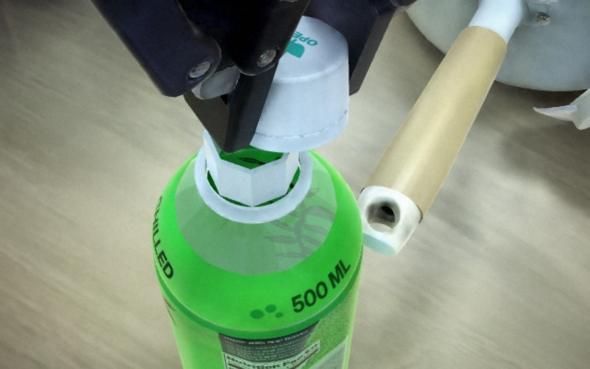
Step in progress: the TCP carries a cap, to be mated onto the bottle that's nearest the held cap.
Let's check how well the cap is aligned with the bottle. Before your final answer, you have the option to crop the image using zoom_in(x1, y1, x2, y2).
zoom_in(130, 0, 380, 250)
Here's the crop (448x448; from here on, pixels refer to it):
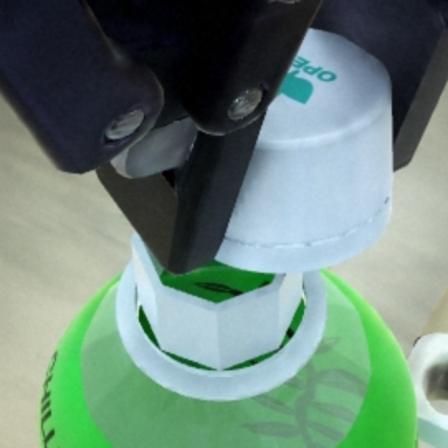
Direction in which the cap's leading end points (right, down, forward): [0.03, 0.77, 0.64]
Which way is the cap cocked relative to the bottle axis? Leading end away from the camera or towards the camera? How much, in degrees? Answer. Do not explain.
Towards, 21°
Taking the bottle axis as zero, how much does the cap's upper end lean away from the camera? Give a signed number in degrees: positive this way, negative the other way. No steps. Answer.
21
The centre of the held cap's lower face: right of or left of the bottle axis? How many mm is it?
Right, 9.5 mm
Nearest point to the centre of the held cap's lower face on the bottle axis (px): (215, 200)
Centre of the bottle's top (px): (217, 237)
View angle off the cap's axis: 54°
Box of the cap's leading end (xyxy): [177, 149, 391, 275]
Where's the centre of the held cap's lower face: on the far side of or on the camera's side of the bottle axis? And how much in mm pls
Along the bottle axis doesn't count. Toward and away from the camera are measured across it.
Camera's side, 1.7 mm
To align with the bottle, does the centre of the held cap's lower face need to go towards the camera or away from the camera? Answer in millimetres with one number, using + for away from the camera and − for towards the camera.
1.7
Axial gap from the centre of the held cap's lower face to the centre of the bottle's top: 9.7 mm
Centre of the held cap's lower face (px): (284, 209)
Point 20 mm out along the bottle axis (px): (213, 157)
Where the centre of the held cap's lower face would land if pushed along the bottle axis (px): (283, 246)
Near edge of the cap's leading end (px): (286, 275)
